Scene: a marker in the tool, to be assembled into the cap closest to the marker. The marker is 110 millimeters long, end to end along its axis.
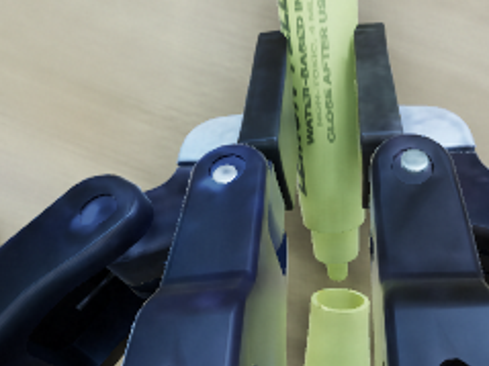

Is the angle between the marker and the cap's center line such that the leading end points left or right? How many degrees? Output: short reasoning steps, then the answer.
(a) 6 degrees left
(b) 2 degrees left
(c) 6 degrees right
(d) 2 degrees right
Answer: Leading end at [338, 281]
50 mm back along its center line: [325, 103]
If it were straight, that would be at [346, 101]
The difference has a component of 19.8 px left
At about 3.91 px/mm, that's 19.8 / 3.91 = 5.1 mm
Its tail end leans asin(5.1 / 50) = 6° that way, so its leading end points right
=> c
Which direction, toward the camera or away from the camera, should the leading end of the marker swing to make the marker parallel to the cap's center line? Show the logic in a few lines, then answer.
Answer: If it were straight, the marker would be seen about 69° from end-on
It's seen about 56° from end-on
Its tail end leans 69 - 56 = 13° toward the camera, so its leading end points away from the camera
=> Toward
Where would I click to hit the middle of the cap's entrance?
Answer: [340, 299]
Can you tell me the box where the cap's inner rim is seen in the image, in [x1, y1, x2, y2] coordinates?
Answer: [316, 289, 364, 309]
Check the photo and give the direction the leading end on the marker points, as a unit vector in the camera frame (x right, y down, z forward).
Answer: [0.08, 0.95, 0.31]
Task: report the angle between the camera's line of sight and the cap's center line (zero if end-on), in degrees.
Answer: 67
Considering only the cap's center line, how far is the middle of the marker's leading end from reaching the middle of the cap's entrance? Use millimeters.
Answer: 3.9 mm
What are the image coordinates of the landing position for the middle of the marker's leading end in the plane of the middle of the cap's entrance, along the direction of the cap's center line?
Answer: [337, 294]
